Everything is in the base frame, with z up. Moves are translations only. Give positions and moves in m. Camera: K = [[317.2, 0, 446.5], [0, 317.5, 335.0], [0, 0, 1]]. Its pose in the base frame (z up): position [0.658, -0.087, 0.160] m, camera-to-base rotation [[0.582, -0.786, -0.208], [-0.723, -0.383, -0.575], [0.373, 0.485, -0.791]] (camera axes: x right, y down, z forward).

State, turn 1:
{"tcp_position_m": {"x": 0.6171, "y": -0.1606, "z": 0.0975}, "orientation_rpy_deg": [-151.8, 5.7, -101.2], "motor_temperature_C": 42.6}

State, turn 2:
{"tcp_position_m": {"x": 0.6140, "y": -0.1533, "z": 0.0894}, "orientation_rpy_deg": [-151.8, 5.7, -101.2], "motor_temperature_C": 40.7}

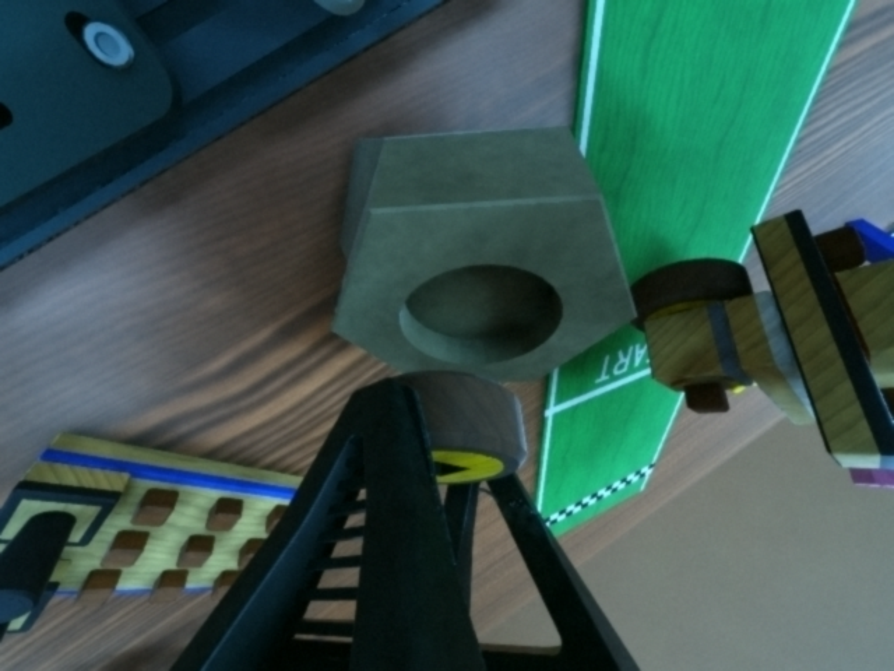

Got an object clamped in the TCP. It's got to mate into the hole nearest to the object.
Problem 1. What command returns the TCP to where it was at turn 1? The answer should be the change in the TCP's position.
{"x": 0.0031, "y": -0.0073, "z": 0.0081}
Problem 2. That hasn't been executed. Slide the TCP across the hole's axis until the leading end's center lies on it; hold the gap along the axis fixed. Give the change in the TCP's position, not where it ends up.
{"x": 0.0171, "y": 0.0004, "z": 0.0105}
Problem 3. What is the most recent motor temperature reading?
40.7 C
